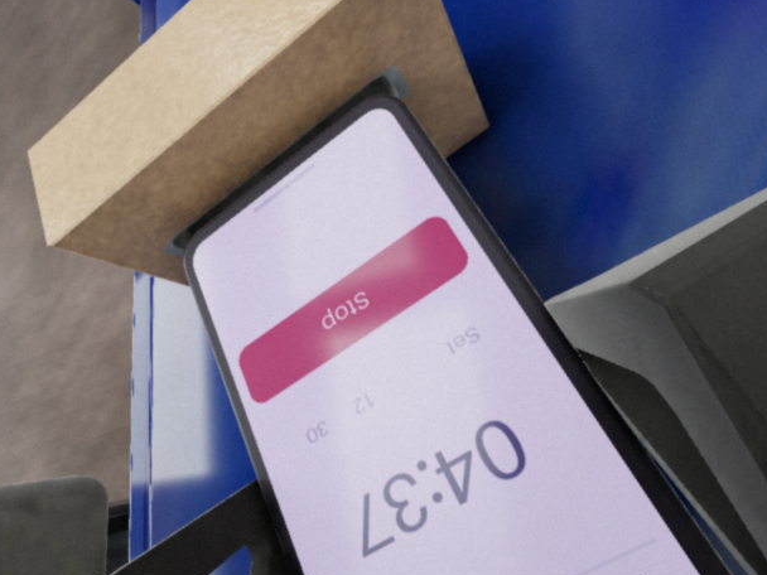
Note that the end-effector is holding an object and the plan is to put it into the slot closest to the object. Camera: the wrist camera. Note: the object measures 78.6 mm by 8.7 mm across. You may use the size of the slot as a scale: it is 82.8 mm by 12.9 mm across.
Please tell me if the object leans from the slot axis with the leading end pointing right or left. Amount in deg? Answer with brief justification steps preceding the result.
Leading end at (282, 173)
50 mm back along its center line: (355, 318)
If it were straight, that would be at (354, 318)
The difference has a component of 0.6 px right
At about 4.08 px/mm, that's 0.6 / 4.08 = 0.1 mm
Its tail end leans asin(0.1 / 50) = 0° that way
Final answer: 0°
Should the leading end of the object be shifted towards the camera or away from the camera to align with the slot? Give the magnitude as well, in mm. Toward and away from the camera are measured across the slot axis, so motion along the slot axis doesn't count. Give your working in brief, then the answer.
Leading end at (282, 173), slot at (282, 172)
Gap along the axis ≈ 5.6 mm
Pushed straight in, it lands at (275, 159)
Its miss has a component of 14.6 px towards the camera
Scale that way ≈ 2.34 px/mm
Offset = 14.6 / 2.34 = 6.2 mm
Final answer: 6.2 mm away
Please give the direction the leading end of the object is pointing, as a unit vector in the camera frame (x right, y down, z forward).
[-0.45, -0.81, 0.39]
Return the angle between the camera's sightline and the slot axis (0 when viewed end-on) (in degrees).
50
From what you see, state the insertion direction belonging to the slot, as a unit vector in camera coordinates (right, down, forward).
[-0.45, -0.81, 0.39]
